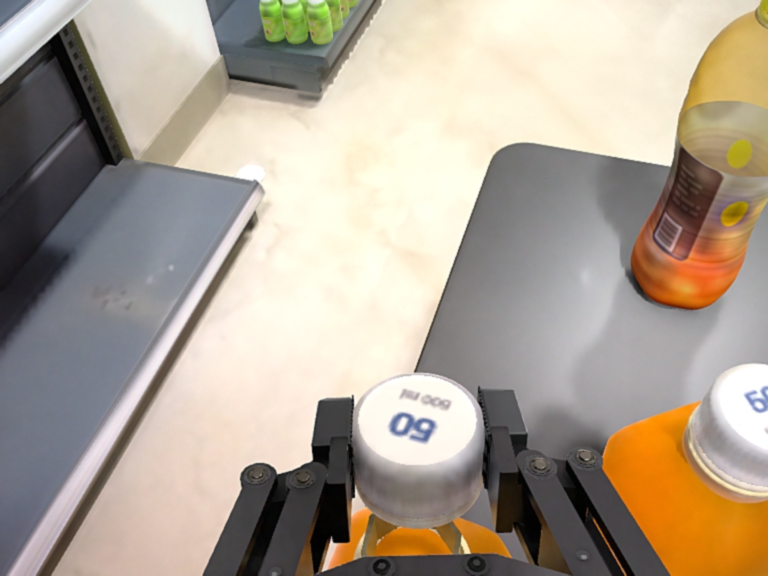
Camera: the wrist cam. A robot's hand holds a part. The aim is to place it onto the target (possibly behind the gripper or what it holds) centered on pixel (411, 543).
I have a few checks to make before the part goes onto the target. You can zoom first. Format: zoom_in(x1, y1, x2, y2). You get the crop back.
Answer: zoom_in(300, 336, 540, 576)
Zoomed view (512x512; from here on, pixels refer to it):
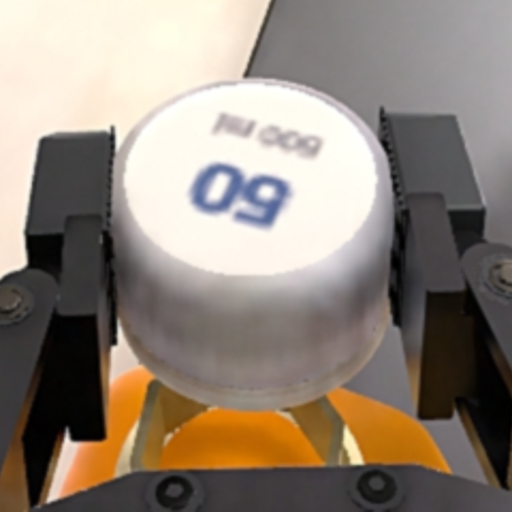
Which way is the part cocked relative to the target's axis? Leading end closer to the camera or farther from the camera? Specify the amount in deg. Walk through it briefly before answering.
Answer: Leading end at (252, 291)
20 mm back along its center line: (250, 177)
If it were straight, that would be at (250, 212)
The difference has a component of 37.4 px farther from the camera
At about 8.31 px/mm, that's 37.4 / 8.31 = 4.5 mm
Its upper end leans asin(4.5 / 20) = 13° that way, so its leading end points closer to the camera
Answer: Closer, 13 deg
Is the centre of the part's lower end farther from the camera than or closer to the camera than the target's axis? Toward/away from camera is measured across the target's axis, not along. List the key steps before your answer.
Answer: Leading end at (252, 291), target at (237, 442)
Gap along the axis ≈ 16.0 mm
Pushed straight on, it lands at (253, 345)
Its miss has a component of 97.1 px farther from the camera
Scale that way ≈ 7.97 px/mm
Offset = 97.1 / 7.97 = 12.2 mm
Answer: Farther
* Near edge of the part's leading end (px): (258, 413)
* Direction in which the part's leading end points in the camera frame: [0.04, 0.79, 0.61]
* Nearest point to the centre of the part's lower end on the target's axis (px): (234, 393)
